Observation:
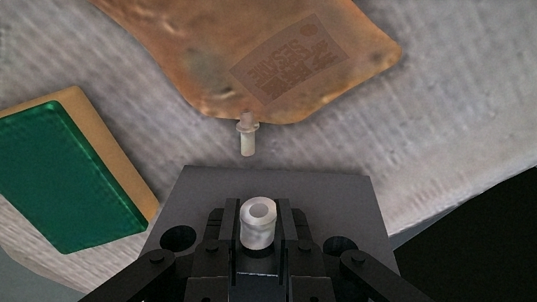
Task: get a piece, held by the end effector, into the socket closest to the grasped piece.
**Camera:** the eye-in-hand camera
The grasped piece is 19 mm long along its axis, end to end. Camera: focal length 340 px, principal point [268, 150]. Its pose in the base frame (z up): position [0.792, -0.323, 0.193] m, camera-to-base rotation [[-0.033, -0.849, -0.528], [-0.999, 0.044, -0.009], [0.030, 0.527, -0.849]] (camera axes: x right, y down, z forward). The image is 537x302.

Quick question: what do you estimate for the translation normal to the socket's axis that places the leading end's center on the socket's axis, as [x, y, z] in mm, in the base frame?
[-0.1, -1.1, -3.7]
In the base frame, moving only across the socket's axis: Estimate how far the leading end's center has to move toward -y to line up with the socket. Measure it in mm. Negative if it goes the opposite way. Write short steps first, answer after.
Move to the right ≈ 1.1 mm, along [-0.05, -1.00, 0.01]
Move away from the viewer ≈ 3.8 mm, along [0.00, -0.01, -1.00]
y: 1.1 × -1.0 + 3.8 × -0.01 = -1.1 mm
=> 1.1
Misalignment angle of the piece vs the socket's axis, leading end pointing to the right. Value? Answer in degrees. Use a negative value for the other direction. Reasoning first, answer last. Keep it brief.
Leading end at [256, 238]
10 mm back along its center line: [257, 223]
If it were straight, that would be at [256, 222]
The difference has a component of 1.1 px to the right
At about 2.14 px/mm, that's 1.1 / 2.14 = 0.5 mm
Its tail end leans asin(0.5 / 10) = 3° that way, so its leading end points to the left
=> -3
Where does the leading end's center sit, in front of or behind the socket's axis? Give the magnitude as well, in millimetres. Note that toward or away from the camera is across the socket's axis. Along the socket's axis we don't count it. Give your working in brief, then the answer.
Leading end at [256, 238], socket at [258, 243]
Gap along the axis ≈ 8.1 mm
Pushed straight in, it lands at [256, 249]
Its miss has a component of 5.7 px toward the viewer
Scale that way ≈ 1.53 px/mm
Offset = 5.7 / 1.53 = 3.7 mm
=> in front, 3.7 mm
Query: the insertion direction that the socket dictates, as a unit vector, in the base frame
[-1.00, 0.05, 0.00]
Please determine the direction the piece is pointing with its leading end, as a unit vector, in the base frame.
[-0.99, 0.11, -0.03]
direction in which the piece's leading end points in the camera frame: [-0.07, 0.83, 0.55]
